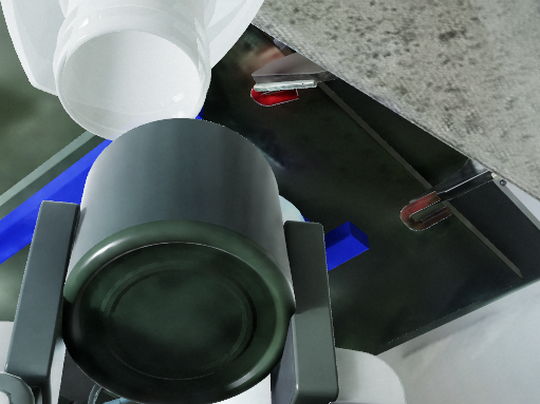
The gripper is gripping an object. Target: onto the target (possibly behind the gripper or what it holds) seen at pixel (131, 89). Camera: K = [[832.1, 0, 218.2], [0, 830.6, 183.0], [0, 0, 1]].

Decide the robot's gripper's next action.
Tilt the object's rear end 14.6 degrees away from the camera, pivoting on its leading end. Shift the object 12.2 mm left and 8.6 mm towards the camera. Then push it straight on.
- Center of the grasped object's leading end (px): (181, 202)
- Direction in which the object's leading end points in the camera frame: [-0.02, -0.51, 0.86]
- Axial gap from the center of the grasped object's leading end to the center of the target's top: 26.8 mm
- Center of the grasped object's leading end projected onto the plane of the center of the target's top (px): (182, 120)
